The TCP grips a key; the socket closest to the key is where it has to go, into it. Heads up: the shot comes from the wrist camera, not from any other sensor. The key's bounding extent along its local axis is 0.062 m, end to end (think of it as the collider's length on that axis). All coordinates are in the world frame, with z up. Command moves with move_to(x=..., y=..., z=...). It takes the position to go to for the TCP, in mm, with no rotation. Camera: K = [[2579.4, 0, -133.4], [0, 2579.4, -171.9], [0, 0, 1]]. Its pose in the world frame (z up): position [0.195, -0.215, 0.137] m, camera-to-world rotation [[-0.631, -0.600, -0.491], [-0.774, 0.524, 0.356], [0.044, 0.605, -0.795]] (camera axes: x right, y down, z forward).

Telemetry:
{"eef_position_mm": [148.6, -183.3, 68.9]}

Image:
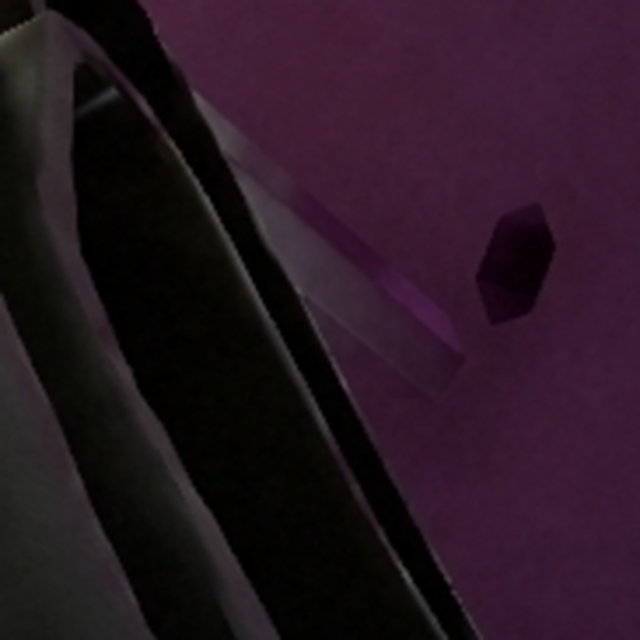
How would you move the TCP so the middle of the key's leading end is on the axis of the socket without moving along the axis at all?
move_to(x=150.2, y=-186.5, z=64.8)
